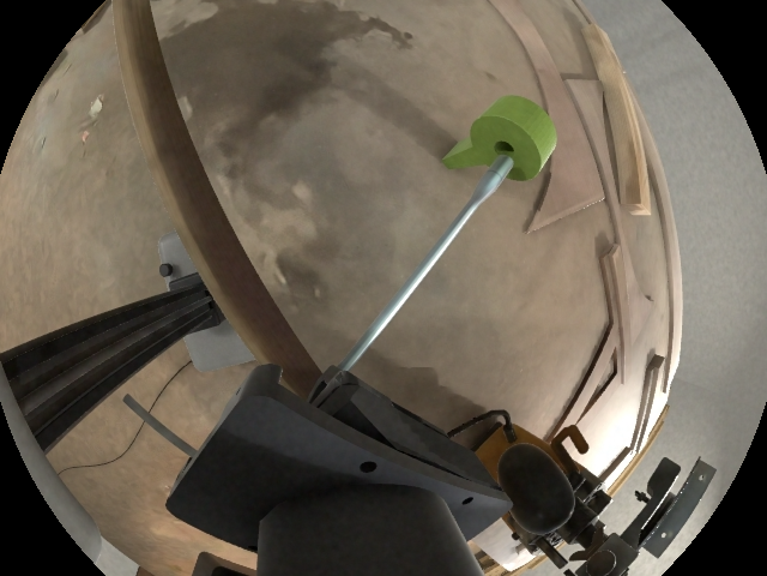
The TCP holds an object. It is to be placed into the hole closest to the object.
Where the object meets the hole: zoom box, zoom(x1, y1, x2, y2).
zoom(440, 100, 560, 220)
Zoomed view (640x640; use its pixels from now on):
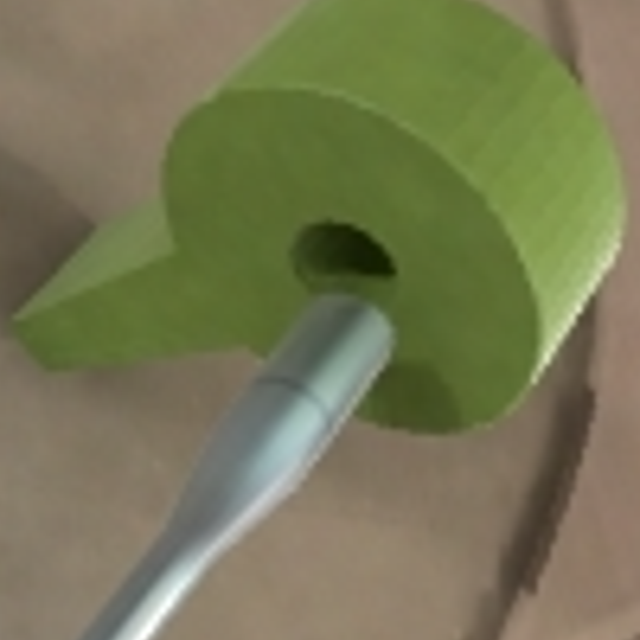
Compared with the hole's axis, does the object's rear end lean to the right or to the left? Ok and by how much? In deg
Right, 0.3 deg
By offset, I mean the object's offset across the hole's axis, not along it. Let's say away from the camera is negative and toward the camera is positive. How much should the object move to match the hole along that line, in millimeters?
-3.9 mm
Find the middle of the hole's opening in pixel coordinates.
(343, 269)
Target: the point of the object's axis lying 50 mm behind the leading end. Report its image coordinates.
(169, 560)
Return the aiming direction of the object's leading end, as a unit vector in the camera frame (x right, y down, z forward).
[0.63, -0.77, 0.09]
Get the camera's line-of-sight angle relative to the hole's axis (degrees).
47.5 deg
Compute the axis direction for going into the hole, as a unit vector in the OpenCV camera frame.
[0.64, -0.77, 0.08]
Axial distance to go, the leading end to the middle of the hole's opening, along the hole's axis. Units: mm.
12.2 mm
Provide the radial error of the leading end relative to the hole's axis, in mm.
7.1 mm
